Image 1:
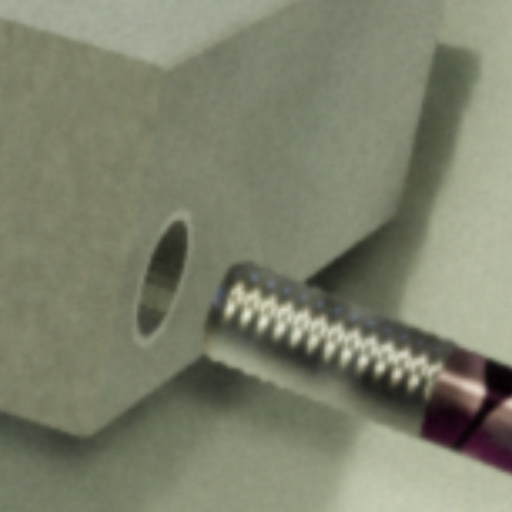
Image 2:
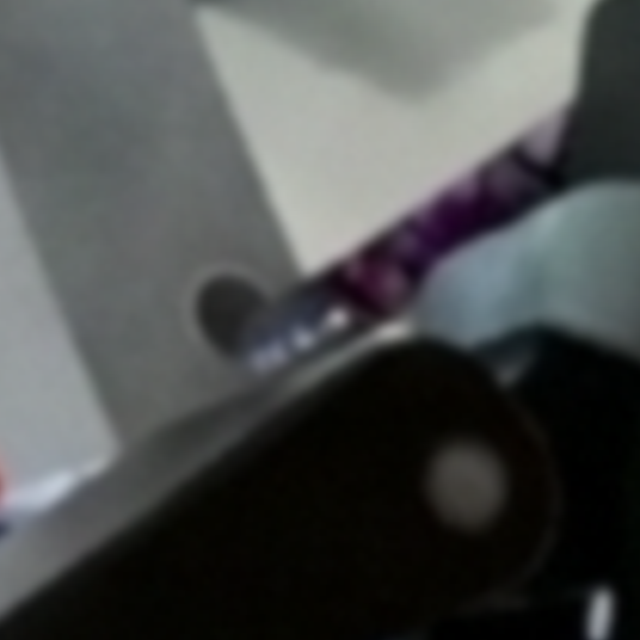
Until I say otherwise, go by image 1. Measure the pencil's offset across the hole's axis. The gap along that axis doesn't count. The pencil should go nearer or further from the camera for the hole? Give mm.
Further, 5.0 mm.
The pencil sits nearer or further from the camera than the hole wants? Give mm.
Nearer, 5.0 mm.
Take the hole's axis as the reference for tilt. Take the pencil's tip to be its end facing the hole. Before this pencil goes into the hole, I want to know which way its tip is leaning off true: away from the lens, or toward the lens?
Toward the lens
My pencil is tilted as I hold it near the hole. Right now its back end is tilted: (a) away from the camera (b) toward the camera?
a
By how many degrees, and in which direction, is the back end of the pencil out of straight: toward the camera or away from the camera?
6.8°, away from the camera
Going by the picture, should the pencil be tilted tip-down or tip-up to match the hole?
tip-down
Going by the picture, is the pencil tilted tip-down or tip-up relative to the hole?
tip-up
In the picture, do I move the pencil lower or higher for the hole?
Move it higher in the picture.
